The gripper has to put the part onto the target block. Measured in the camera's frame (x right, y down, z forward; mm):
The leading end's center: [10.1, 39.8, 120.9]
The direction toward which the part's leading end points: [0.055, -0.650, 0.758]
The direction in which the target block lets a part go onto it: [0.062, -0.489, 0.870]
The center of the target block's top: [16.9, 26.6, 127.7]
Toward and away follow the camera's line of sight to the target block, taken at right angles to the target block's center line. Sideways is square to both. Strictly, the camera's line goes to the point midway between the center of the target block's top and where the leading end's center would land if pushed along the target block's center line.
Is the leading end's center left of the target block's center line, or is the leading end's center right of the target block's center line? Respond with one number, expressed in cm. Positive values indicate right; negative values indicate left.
-0.67
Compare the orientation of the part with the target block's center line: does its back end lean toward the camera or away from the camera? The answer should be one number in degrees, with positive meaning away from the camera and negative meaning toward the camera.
11
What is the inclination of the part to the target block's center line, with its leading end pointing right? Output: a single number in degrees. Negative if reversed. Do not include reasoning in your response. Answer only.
1
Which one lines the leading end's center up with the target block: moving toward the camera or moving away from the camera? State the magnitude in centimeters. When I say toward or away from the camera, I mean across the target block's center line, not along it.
toward, 0.76 cm
